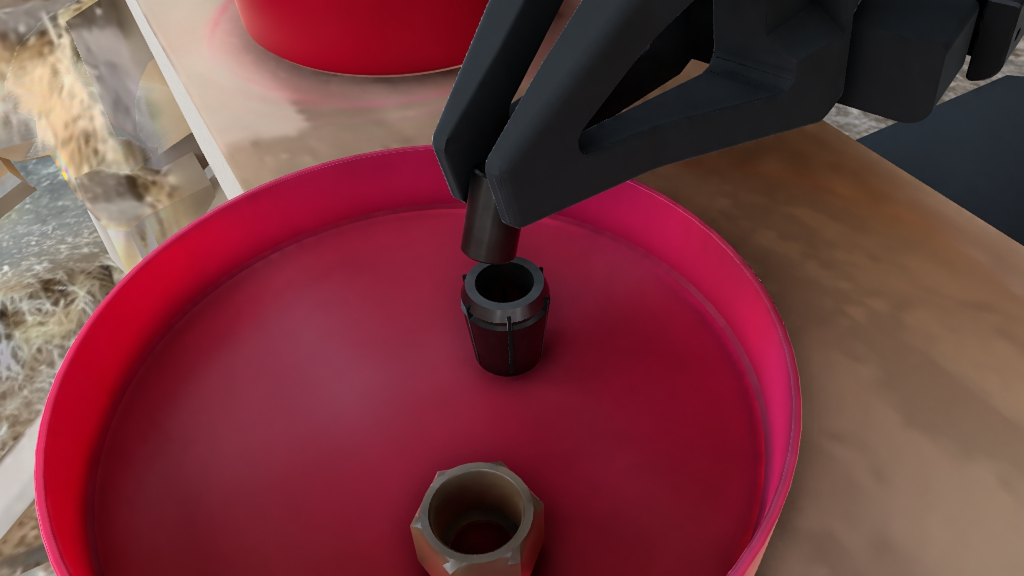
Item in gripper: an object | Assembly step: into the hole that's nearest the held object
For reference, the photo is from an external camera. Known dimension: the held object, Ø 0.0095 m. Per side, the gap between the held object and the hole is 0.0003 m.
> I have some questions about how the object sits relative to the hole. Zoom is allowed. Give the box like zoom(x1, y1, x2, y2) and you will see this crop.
zoom(410, 170, 570, 330)
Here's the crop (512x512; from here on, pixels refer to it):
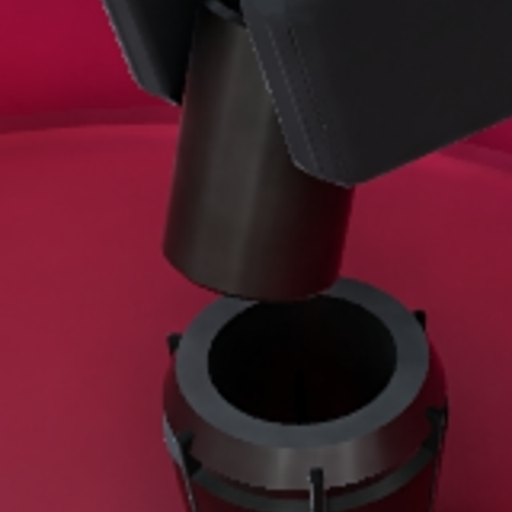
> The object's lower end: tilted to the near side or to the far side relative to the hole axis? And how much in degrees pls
16° to the near side
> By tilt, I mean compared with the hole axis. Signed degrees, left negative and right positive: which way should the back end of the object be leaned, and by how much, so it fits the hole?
-12°
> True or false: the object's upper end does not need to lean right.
true
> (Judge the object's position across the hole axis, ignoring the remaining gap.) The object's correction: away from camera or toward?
Toward the camera.
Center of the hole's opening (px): (302, 358)
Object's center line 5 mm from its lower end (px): (264, 178)
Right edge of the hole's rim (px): (398, 351)
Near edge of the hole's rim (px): (307, 425)
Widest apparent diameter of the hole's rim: 191 px
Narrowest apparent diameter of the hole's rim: 130 px
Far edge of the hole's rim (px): (297, 293)
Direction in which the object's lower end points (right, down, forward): [-0.16, 0.87, 0.46]
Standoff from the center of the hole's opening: 4.7 mm
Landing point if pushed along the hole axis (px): (254, 328)
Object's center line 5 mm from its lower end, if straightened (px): (244, 191)
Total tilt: 20°
